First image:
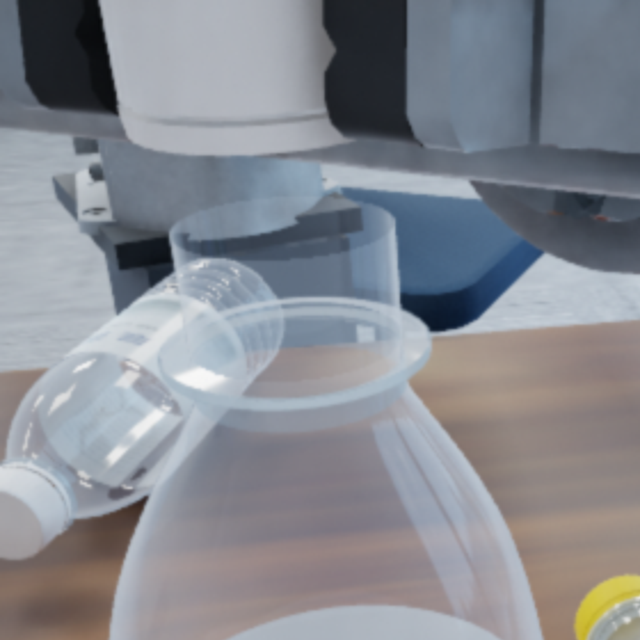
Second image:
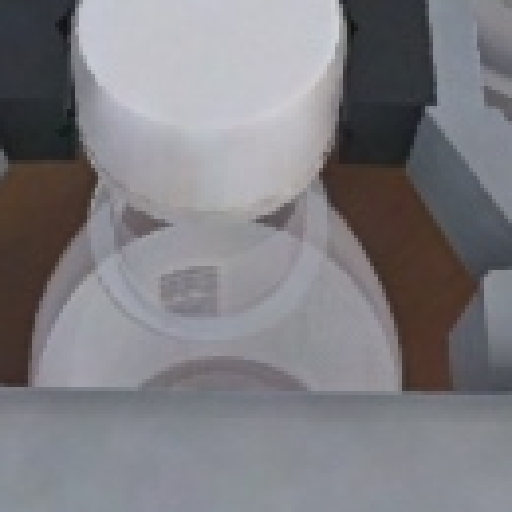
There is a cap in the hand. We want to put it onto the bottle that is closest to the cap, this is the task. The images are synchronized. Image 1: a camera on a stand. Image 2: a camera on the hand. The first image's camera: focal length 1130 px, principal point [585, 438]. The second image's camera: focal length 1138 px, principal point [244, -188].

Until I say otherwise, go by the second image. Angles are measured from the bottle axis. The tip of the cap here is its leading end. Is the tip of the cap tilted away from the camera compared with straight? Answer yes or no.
no
